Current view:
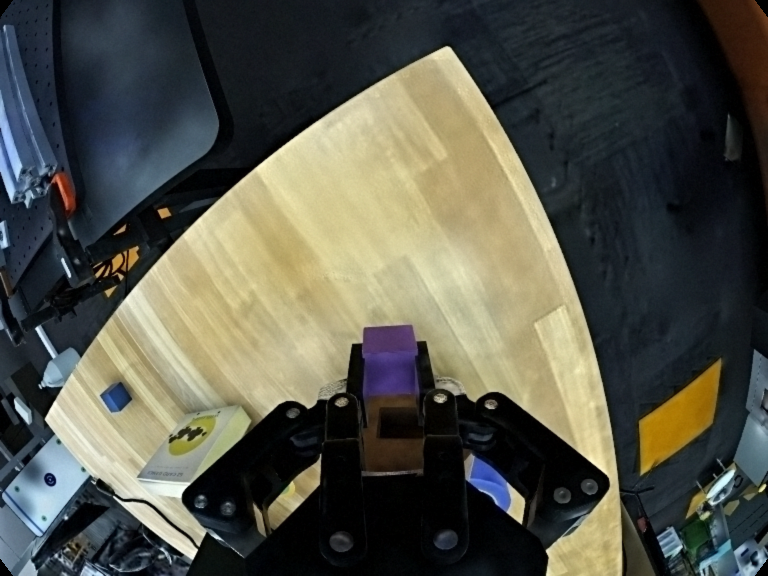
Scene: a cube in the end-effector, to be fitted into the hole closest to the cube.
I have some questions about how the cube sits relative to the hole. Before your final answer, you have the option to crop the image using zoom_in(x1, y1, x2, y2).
zoom_in(330, 320, 520, 510)
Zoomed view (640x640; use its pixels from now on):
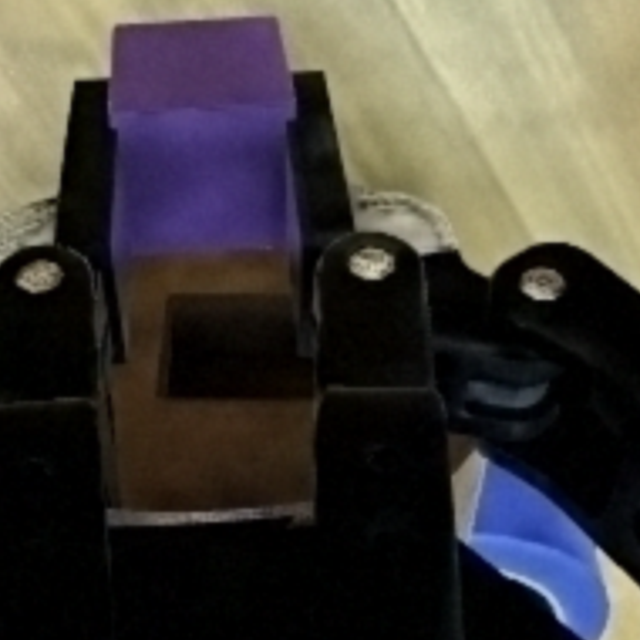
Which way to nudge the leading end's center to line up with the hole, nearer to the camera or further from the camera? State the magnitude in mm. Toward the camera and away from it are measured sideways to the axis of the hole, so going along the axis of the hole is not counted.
4.1 mm further
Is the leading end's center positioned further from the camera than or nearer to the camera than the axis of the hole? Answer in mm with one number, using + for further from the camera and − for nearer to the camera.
-4.1
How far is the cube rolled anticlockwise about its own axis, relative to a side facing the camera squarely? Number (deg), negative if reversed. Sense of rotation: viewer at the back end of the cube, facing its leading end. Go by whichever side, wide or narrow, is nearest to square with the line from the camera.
1
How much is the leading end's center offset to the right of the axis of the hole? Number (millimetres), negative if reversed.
-4.6
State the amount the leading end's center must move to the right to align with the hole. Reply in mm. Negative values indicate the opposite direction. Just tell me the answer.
4.6
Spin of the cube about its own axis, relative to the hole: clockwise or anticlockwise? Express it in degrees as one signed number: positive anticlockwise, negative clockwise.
5
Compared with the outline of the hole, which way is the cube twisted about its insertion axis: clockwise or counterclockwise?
It's twisted counterclockwise.
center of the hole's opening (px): [239, 344]
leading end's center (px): [206, 200]
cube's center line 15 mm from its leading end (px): [201, 121]
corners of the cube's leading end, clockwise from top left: [125, 157], [279, 148], [297, 247], [122, 258]
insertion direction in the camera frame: [0.05, 0.94, 0.34]
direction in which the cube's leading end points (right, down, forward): [0.05, 0.93, 0.37]
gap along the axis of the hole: 35.3 mm
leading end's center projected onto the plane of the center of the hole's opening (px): [213, 360]
